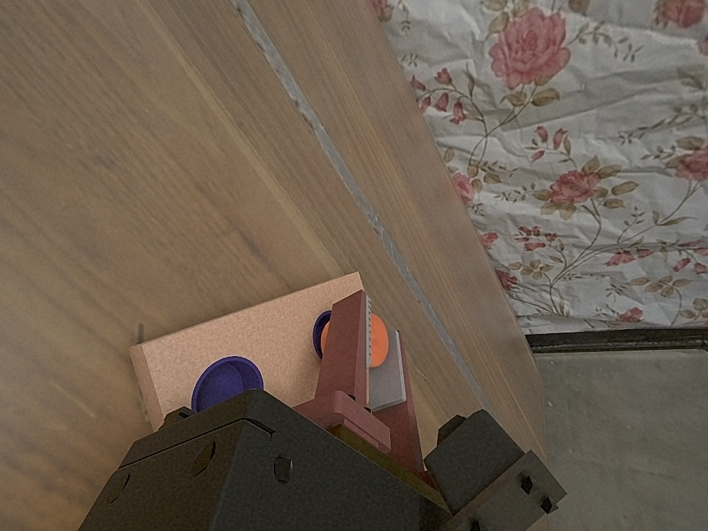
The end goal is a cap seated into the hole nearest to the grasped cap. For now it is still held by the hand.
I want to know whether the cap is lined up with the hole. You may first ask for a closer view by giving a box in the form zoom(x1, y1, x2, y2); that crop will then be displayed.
zoom(260, 310, 390, 440)
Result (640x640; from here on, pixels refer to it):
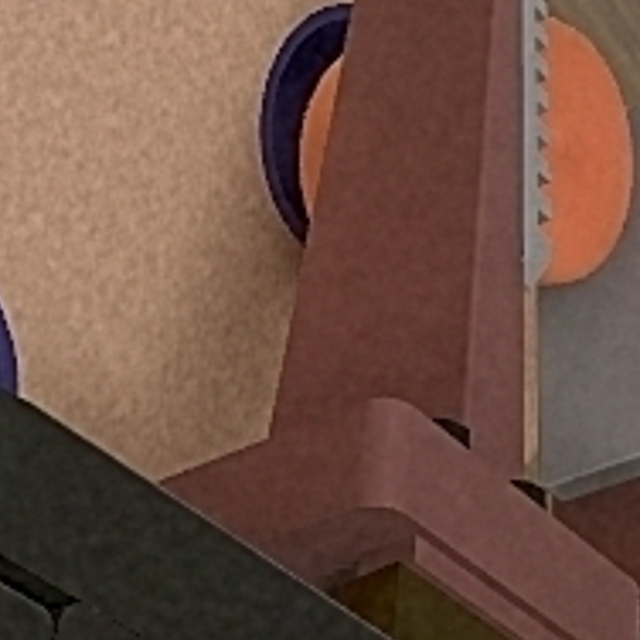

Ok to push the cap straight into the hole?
No. Shift the cap 4.0 mm up in the image and 6.7 mm away from the camera. Then push it straight in.

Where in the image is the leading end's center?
[387, 165]

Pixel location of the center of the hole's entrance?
[358, 133]

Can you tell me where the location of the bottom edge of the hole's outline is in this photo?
[367, 253]

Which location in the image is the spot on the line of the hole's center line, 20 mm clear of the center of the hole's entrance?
[483, 119]

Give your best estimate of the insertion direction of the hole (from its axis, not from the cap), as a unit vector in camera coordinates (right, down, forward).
[-0.75, 0.23, 0.62]

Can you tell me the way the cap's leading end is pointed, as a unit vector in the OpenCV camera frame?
[-0.76, 0.25, 0.60]

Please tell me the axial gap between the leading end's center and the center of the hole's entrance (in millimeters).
11.0 mm

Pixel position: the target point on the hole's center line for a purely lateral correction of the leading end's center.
[424, 126]

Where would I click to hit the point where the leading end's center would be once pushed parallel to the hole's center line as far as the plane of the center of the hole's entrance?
[320, 171]

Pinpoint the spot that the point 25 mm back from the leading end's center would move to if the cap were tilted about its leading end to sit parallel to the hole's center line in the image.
[564, 149]
